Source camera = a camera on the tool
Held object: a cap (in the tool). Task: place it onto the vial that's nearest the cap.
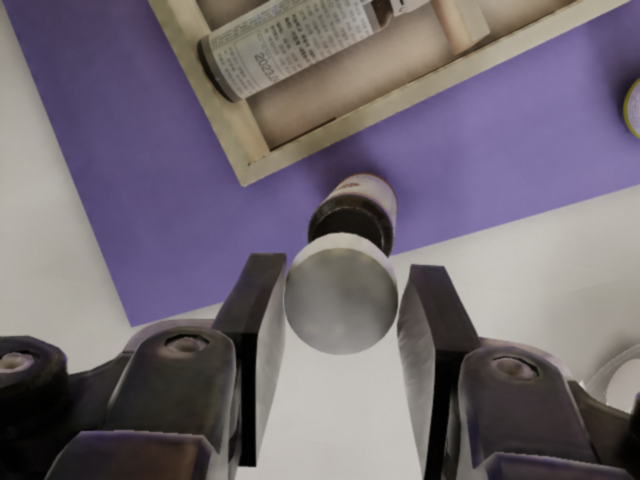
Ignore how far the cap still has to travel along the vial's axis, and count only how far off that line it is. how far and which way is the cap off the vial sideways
1.8 mm right

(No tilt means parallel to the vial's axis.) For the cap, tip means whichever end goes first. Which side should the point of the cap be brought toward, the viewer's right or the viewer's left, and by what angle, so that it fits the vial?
The viewer's right, 5°

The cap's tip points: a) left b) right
a

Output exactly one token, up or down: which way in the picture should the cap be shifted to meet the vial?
up
